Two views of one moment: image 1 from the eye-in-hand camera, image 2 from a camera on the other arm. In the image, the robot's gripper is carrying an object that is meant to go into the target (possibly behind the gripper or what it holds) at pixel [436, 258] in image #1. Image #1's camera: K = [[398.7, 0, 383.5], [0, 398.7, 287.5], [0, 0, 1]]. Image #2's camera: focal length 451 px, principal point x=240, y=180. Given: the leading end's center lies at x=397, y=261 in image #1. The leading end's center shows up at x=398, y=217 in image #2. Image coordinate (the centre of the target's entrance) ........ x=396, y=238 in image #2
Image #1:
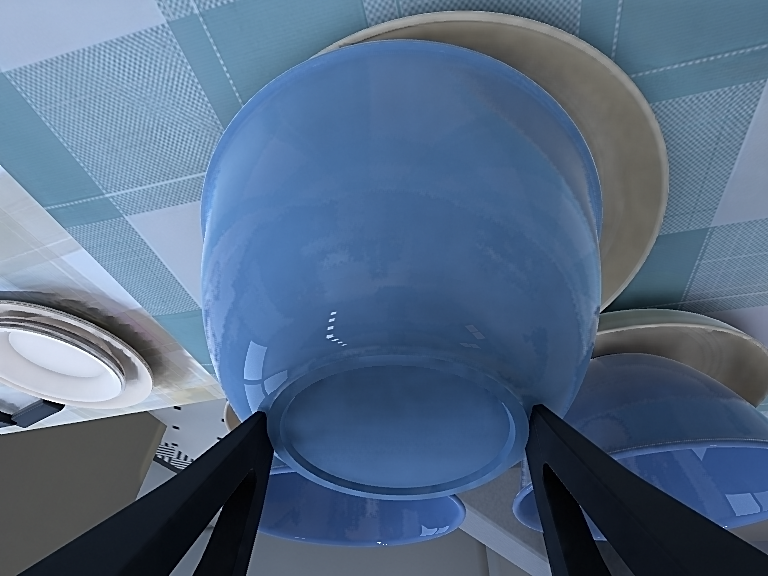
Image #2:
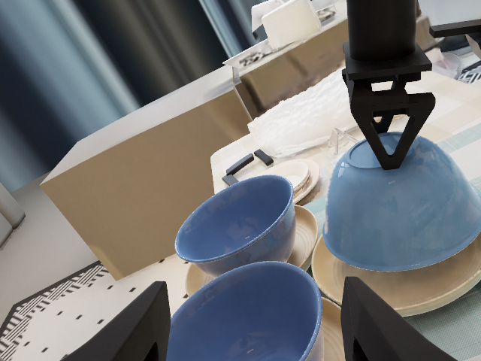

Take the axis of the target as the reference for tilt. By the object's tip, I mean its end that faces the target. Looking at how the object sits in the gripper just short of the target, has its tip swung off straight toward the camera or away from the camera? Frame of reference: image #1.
Its tip has swung 6.5° away from the camera.

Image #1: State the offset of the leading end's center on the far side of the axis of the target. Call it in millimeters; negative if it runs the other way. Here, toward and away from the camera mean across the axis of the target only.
-10

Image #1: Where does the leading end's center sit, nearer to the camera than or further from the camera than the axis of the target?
nearer

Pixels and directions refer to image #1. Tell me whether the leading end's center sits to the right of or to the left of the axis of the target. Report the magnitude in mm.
18 mm left

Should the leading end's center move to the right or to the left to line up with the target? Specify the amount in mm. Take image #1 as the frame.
18 mm right

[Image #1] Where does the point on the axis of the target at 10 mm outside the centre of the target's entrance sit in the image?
x=437, y=272

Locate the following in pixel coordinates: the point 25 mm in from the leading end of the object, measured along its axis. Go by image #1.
x=397, y=297

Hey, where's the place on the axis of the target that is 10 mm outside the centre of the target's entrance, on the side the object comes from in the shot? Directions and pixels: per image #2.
x=393, y=231

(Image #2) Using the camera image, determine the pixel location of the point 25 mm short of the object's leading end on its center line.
x=393, y=199

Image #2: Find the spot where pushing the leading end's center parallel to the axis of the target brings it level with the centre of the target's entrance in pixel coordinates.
x=402, y=225

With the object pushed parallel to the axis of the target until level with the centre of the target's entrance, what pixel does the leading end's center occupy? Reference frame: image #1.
x=397, y=245

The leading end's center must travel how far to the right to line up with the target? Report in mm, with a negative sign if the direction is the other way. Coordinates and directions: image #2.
-10

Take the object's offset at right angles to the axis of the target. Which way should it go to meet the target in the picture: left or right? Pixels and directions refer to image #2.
Left
